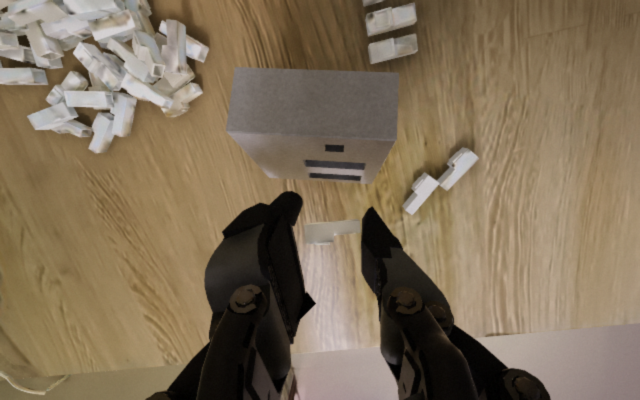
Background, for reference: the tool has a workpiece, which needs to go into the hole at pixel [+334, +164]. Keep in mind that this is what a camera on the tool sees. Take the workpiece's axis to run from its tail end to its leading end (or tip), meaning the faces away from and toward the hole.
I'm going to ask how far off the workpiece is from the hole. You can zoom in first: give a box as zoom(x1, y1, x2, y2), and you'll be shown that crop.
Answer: zoom(270, 100, 410, 240)
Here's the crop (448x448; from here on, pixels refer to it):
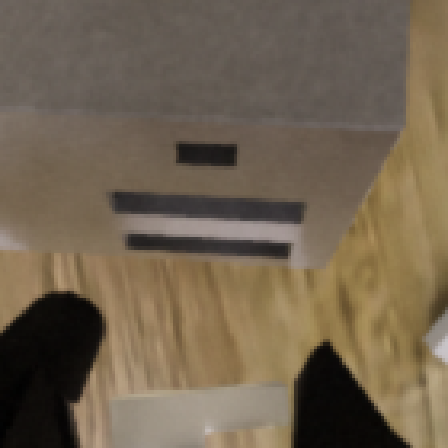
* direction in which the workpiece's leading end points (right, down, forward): [-0.09, -1.00, 0.02]
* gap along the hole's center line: 23 mm
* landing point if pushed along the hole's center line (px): (208, 238)
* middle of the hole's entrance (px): (206, 207)
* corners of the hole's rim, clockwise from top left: (104, 190), (308, 202), (301, 224), (112, 212)
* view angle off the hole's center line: 73 degrees
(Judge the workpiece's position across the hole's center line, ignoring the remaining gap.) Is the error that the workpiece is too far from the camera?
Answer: Yes
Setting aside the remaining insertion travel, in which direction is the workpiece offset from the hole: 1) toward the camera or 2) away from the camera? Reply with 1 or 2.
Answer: 2
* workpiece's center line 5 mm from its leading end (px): (200, 423)
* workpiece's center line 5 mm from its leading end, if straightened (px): (195, 423)
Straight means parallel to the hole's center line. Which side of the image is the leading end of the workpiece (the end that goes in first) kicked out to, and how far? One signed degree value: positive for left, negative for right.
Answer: 9°
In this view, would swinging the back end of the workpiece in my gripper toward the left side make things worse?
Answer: No
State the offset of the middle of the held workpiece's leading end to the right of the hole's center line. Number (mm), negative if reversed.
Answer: 1
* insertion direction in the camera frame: [0.08, -0.98, 0.17]
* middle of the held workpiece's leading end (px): (197, 389)
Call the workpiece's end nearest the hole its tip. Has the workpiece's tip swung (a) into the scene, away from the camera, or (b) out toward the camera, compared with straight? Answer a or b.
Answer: b
